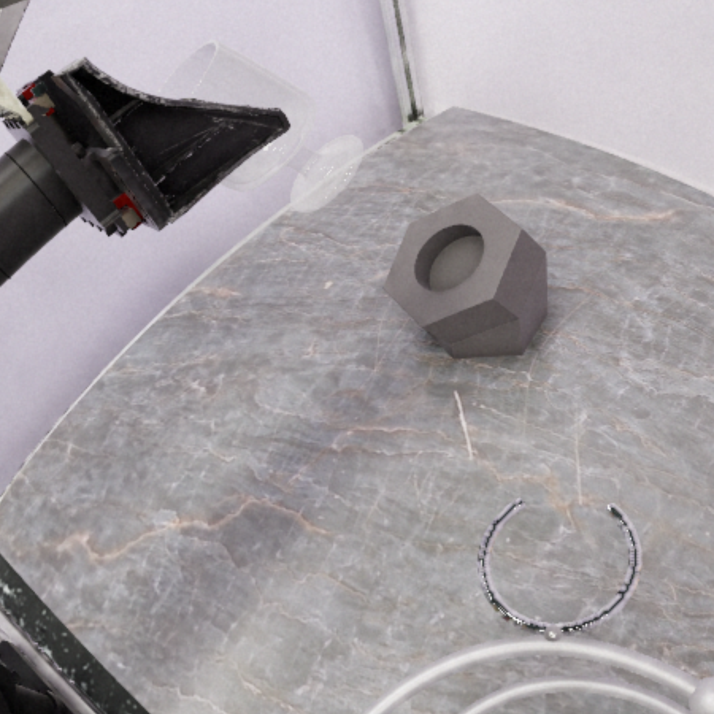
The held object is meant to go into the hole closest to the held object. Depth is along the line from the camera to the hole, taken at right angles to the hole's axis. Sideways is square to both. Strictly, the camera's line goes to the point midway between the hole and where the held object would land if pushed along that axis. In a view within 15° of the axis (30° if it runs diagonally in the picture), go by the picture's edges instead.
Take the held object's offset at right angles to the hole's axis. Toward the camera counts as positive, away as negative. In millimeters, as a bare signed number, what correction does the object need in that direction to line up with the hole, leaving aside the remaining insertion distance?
-6.6
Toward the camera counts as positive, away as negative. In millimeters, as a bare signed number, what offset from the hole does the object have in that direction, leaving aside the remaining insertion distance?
6.6
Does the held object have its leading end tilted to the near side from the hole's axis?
Yes
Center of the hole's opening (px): (448, 257)
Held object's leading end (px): (328, 175)
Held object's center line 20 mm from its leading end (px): (304, 160)
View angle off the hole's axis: 43 deg
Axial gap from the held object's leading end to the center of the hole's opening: 141.9 mm
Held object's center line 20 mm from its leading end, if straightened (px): (306, 161)
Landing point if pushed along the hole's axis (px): (454, 259)
